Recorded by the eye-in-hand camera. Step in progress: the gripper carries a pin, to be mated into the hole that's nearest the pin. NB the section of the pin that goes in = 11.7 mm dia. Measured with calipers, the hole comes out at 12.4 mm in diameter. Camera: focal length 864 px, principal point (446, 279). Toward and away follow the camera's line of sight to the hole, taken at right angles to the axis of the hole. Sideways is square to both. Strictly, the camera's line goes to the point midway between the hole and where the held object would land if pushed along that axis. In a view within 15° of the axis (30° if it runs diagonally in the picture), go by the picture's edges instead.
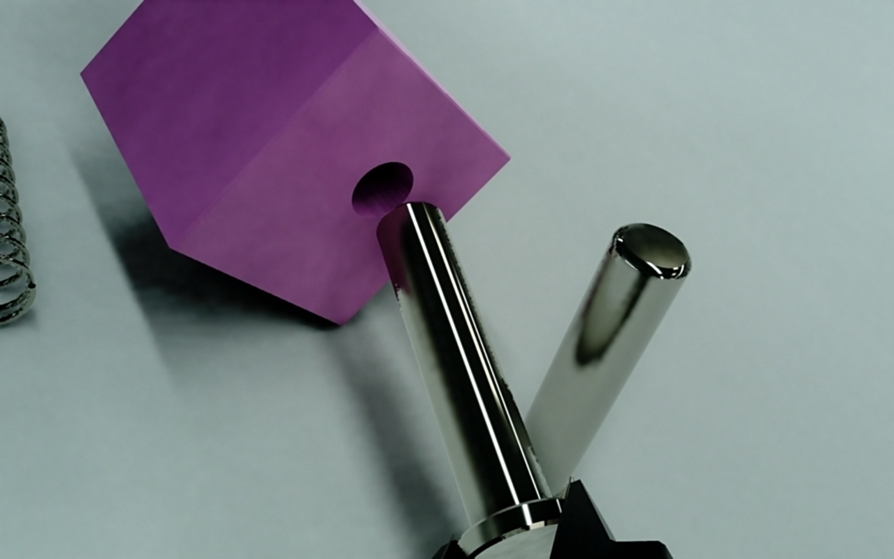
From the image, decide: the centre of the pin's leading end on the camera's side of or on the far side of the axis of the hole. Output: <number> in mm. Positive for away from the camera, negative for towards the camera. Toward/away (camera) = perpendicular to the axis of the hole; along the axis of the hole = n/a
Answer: -2.4
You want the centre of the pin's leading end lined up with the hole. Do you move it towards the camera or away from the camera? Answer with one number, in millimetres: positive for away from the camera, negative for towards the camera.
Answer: +2.4
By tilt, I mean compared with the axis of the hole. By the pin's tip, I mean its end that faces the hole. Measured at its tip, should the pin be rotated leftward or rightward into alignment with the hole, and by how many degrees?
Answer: Leftward, 14°
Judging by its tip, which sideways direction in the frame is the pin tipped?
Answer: Right
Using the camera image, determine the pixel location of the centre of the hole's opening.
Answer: (383, 190)
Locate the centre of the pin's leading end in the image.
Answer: (408, 221)
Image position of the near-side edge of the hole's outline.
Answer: (368, 171)
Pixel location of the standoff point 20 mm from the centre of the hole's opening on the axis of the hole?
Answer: (439, 262)
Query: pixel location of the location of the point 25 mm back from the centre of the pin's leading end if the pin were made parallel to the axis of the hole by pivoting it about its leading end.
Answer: (487, 322)
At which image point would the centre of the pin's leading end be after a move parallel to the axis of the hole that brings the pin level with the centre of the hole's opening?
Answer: (378, 182)
